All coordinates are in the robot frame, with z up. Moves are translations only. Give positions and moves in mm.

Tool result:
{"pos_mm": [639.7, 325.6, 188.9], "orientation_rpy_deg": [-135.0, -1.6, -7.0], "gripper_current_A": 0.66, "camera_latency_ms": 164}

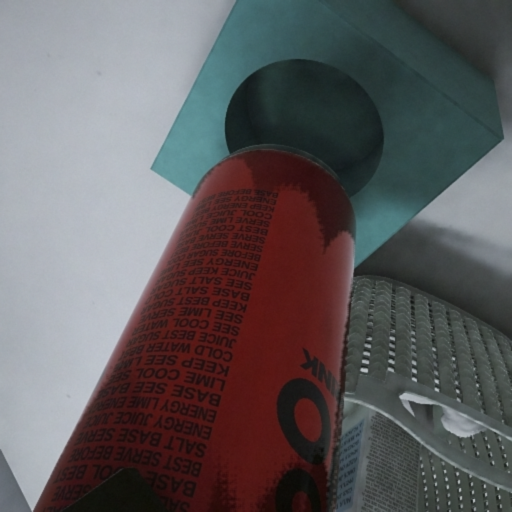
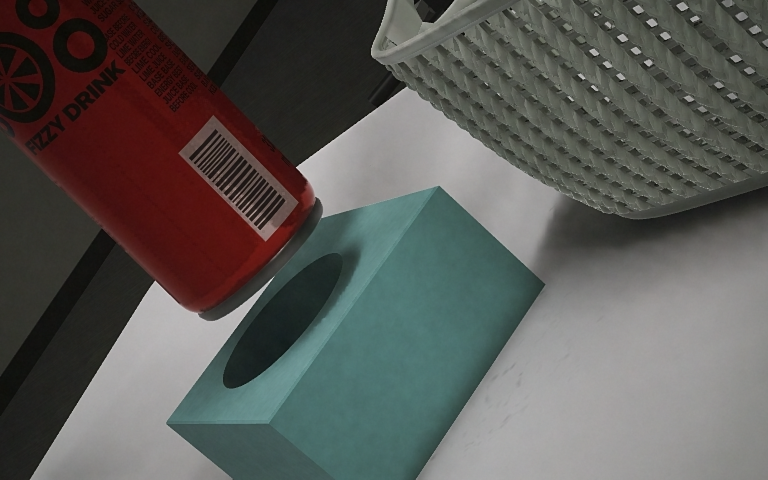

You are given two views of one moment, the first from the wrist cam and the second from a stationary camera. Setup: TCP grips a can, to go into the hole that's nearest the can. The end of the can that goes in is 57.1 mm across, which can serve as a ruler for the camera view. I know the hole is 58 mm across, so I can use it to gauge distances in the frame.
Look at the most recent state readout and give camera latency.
164 ms
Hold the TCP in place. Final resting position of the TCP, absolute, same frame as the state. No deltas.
[639.7, 325.6, 188.9]
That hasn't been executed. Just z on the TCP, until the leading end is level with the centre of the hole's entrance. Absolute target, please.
[639.7, 325.6, 168.6]
